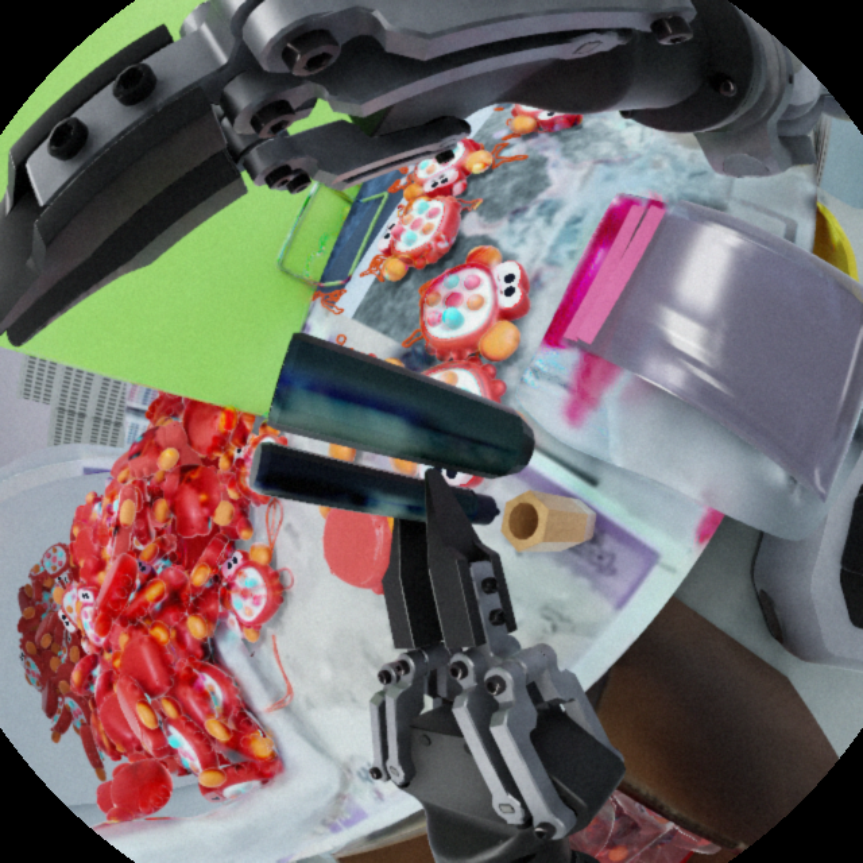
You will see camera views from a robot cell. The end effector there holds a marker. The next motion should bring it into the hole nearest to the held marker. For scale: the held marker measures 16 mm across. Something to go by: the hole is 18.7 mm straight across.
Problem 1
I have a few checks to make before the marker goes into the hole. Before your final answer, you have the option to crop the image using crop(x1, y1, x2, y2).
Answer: crop(370, 390, 590, 610)
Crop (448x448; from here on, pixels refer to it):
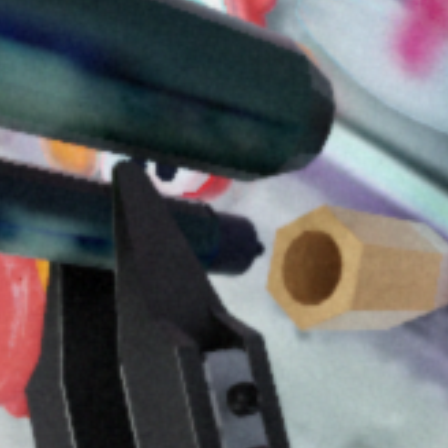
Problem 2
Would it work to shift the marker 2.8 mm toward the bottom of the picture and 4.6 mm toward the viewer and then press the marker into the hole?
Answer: Not yet. That move goes the wrong way. Move the marker 2.8 mm toward the bottom of the picture and 4.6 mm away from the viewer. Then slide it straight in.
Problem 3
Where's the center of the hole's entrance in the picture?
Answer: [311, 267]
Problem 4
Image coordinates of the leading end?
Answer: [261, 249]
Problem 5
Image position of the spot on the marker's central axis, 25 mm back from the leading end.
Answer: [177, 236]
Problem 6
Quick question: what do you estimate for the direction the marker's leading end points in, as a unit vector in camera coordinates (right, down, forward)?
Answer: [0.77, 0.25, 0.59]
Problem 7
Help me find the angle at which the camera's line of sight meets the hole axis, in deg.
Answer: 38 degrees
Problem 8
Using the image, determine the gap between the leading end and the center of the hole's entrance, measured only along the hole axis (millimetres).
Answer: 23.9 mm
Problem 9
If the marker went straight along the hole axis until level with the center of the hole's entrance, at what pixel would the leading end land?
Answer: [327, 257]
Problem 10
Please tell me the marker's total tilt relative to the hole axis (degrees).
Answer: 1 degree
